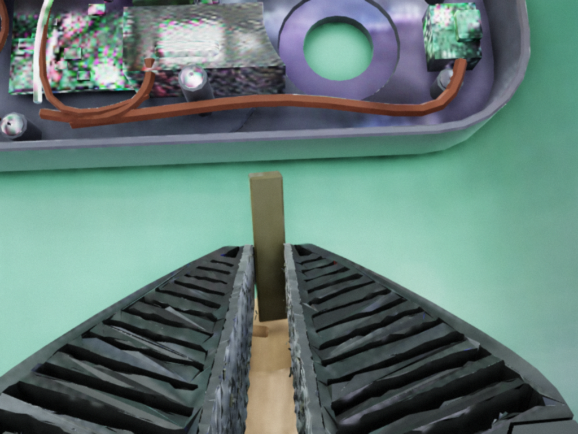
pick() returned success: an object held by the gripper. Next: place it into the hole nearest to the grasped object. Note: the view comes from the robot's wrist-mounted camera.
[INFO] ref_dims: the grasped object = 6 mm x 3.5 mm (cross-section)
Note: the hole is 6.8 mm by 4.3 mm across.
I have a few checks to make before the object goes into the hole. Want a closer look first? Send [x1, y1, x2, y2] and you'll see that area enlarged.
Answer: [190, 190, 420, 420]
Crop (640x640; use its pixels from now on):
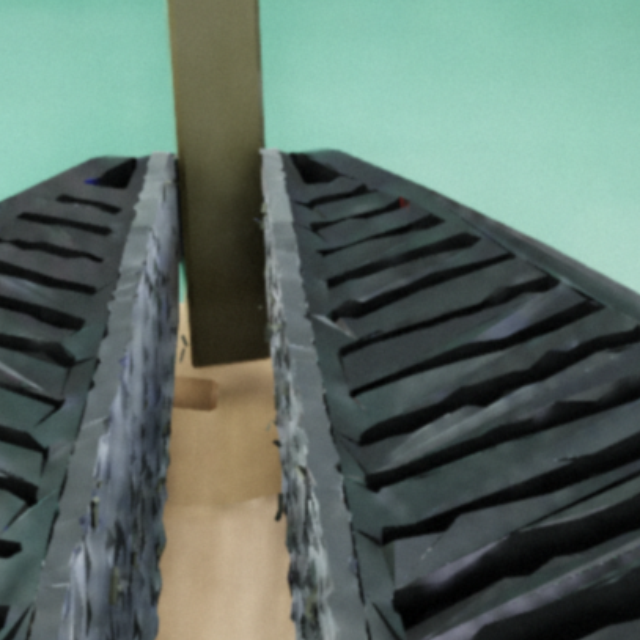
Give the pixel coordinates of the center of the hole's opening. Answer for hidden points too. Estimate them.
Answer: (171, 391)
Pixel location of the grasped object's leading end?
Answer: (230, 354)
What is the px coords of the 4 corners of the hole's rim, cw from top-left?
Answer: (127, 370), (219, 380), (215, 412), (120, 402)
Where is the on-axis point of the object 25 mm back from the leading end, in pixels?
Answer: (212, 28)
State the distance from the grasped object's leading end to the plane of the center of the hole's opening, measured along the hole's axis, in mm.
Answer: 3 mm
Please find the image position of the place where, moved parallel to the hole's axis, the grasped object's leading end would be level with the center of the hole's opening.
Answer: (226, 390)
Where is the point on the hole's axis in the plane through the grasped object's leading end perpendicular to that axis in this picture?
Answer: (174, 354)
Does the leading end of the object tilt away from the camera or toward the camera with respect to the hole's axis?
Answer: away
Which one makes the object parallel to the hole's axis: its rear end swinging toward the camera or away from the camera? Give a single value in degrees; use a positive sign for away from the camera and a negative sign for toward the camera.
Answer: +1.7
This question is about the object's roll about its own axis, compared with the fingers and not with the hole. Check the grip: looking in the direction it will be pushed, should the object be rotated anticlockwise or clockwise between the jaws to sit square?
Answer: It should be rotated clockwise between the jaws.
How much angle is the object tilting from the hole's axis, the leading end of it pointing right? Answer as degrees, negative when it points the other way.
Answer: +8.5
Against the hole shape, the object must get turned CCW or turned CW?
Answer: CW
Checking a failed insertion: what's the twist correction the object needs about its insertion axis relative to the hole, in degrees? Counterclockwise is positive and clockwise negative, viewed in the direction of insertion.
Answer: -11.9°
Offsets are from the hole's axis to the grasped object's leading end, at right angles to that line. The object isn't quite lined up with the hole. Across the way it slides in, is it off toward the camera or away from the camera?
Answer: away
